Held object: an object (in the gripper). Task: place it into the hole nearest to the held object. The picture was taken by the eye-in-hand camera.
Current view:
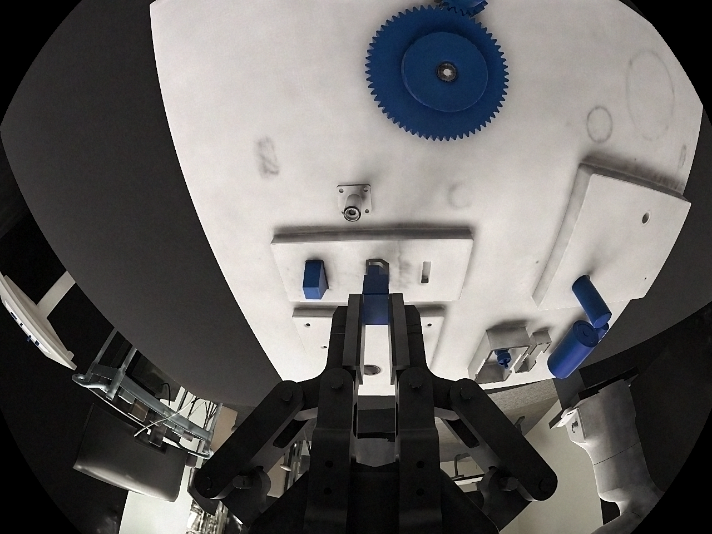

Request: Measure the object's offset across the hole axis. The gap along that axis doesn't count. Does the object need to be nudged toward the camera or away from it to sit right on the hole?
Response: Away from it

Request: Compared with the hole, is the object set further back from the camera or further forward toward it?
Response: Further forward

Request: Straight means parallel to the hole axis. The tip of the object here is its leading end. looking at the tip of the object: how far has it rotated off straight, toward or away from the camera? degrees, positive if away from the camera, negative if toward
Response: +5.1°
